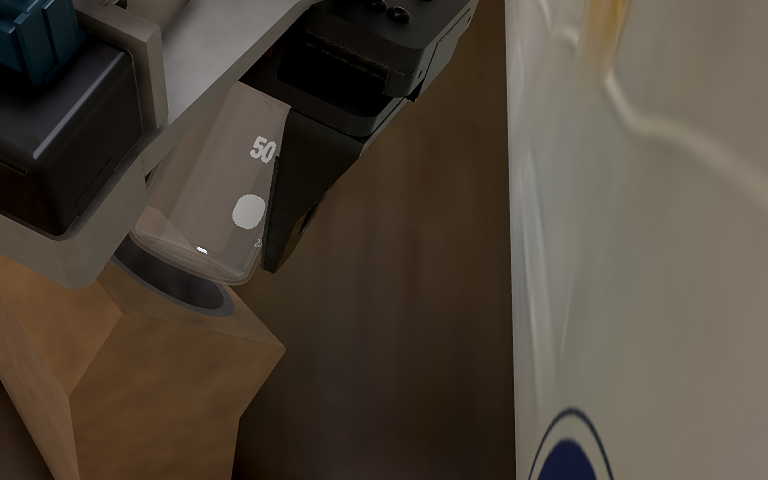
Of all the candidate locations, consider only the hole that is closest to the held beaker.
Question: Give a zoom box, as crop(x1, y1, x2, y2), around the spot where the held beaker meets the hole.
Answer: crop(0, 30, 380, 410)
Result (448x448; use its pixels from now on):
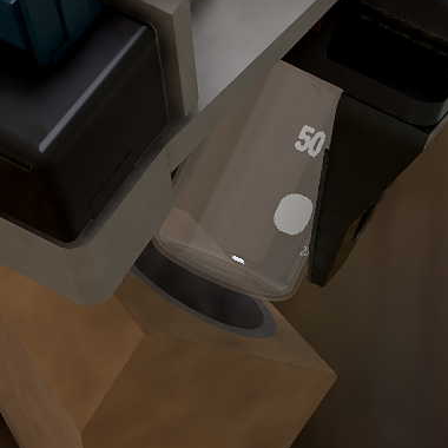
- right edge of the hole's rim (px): x=263, y=323

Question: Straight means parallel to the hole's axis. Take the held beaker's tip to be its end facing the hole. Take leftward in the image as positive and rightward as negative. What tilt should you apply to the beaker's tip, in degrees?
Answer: 8.3°

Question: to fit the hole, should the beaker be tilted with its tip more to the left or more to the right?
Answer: left
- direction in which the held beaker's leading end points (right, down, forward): [-0.43, 0.90, 0.05]
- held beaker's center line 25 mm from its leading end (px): x=258, y=187
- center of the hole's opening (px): x=195, y=281

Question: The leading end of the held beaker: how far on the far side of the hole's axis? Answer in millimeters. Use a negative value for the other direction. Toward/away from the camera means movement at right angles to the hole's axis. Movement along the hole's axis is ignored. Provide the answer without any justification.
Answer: -1.4
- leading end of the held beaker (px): x=218, y=273
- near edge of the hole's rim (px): x=181, y=302
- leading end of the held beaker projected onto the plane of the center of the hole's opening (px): x=207, y=290

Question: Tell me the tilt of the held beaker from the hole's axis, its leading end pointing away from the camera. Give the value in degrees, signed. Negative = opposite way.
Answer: -7.0

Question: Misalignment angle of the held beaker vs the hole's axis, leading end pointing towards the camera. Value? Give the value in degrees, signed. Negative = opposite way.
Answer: +7.0
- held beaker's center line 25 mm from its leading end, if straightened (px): x=269, y=195
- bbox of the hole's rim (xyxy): [124, 235, 263, 329]
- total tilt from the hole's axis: 10.8°
